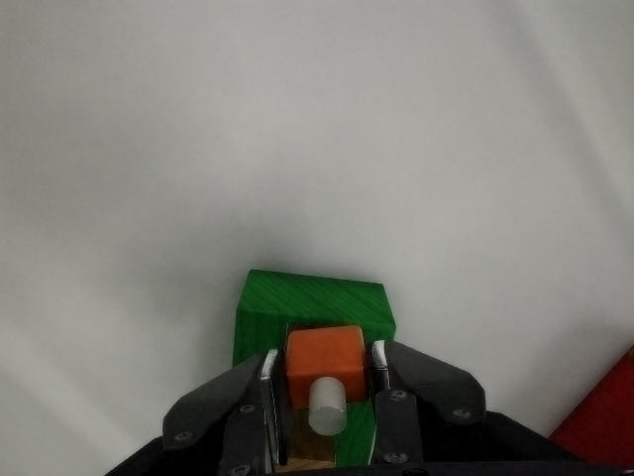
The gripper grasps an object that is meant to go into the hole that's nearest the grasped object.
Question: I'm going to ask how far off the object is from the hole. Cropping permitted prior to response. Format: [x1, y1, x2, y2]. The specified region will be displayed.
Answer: [220, 256, 440, 476]
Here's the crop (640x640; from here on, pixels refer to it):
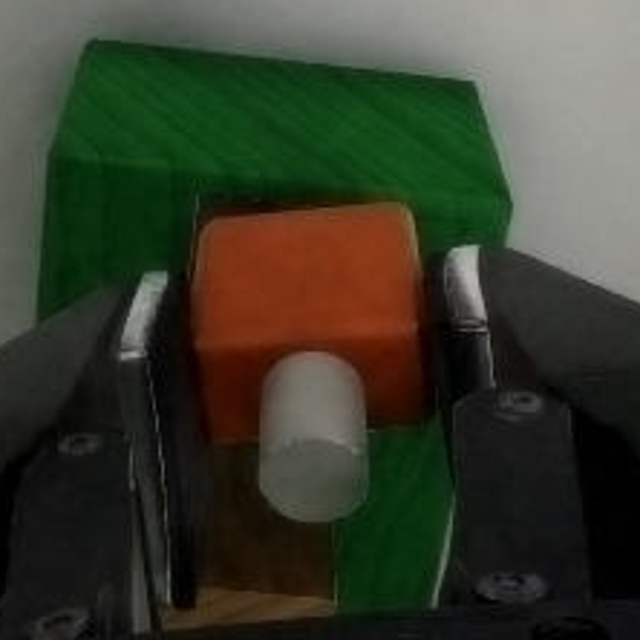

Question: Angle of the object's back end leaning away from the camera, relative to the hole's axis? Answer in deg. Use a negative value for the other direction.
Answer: 1

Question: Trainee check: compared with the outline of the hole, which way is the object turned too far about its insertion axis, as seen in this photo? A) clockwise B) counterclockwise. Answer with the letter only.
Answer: B

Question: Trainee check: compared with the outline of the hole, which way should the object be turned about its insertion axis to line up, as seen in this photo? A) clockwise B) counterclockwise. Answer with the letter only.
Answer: A

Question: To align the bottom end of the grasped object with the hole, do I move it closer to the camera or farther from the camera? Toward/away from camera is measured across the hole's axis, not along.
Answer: Farther

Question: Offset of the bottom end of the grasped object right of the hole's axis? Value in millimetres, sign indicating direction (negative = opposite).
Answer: 1.7

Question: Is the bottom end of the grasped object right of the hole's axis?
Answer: Yes

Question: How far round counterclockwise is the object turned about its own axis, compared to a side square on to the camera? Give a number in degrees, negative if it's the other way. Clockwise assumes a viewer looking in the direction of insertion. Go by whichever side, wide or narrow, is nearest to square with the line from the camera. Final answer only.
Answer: 5

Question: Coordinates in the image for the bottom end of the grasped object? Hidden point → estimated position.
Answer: [310, 253]

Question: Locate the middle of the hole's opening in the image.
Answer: [296, 265]

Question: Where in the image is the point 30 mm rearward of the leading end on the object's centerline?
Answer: [313, 434]

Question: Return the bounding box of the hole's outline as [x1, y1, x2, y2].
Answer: [181, 194, 413, 332]

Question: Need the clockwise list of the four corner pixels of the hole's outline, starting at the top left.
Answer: [195, 194], [413, 218], [392, 332], [181, 311]

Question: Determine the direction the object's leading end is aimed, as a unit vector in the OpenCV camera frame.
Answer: [0.01, -0.35, 0.94]

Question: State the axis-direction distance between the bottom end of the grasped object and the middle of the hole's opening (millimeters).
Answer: 8.8 mm

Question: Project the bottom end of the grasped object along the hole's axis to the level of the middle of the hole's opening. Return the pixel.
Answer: [308, 213]

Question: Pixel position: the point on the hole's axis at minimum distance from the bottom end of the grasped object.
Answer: [296, 307]

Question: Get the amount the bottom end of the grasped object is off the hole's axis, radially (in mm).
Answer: 7.4 mm
